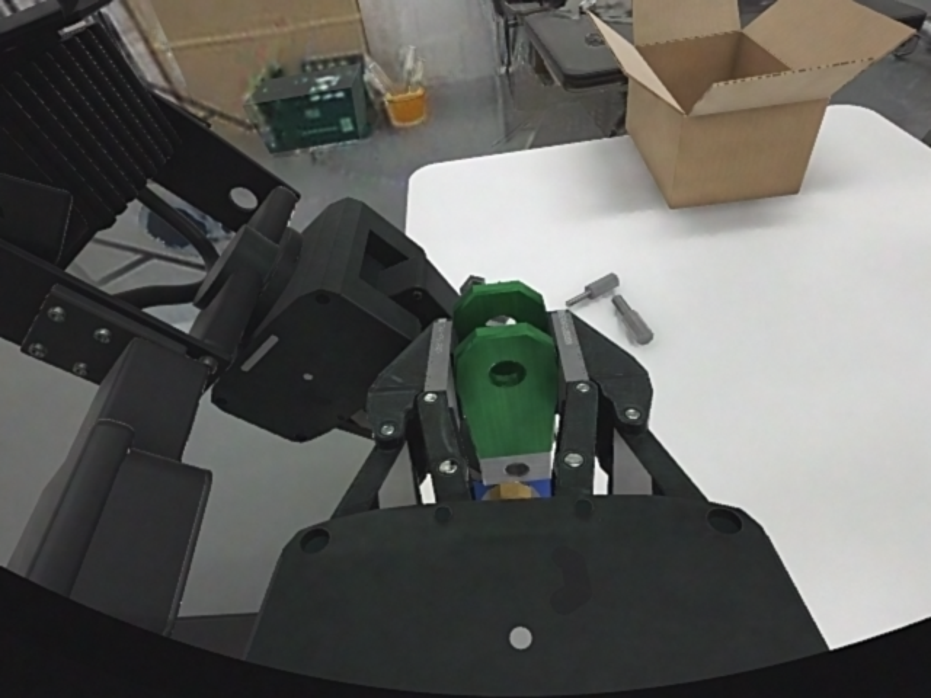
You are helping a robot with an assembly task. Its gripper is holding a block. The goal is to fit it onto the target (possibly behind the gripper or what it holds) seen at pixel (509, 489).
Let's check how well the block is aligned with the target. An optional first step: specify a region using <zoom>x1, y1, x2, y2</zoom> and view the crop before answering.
<zoom>440, 400, 590, 550</zoom>
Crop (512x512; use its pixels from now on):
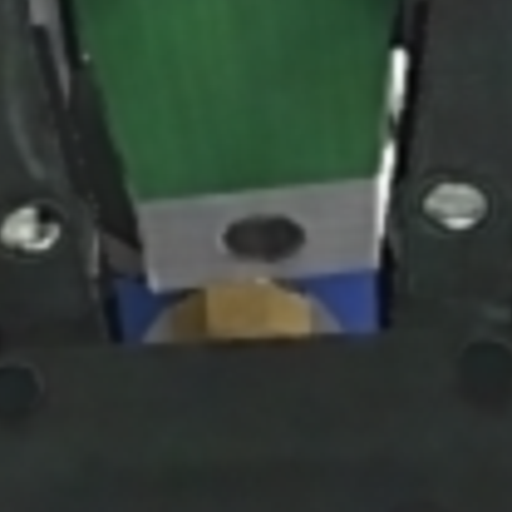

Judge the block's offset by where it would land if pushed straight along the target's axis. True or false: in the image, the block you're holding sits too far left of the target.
False

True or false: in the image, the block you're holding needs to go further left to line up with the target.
True

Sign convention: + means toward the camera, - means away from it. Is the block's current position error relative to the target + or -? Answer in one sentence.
The error is +.

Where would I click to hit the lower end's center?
(257, 209)

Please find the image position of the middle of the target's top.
(235, 306)

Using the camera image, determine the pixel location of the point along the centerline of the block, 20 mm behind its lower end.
(246, 105)

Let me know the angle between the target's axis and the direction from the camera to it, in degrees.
31

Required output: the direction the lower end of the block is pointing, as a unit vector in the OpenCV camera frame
[0.12, 0.70, 0.70]

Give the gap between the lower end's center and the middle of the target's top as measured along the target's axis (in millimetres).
26.1

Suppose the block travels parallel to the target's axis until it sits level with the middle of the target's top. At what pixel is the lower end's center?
(270, 327)

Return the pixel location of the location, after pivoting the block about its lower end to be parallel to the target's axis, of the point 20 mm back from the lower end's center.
(244, 104)

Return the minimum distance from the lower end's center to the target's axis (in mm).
5.4
